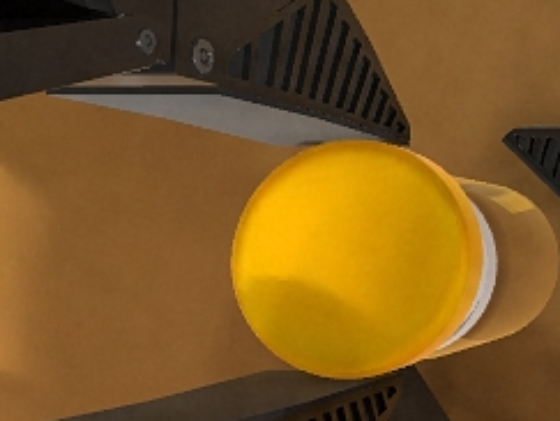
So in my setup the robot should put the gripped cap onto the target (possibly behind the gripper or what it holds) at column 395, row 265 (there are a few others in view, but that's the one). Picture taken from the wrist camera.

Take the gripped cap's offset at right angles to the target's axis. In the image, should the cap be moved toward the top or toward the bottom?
Bottom
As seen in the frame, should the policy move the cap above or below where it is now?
Below
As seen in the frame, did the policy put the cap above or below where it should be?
Above
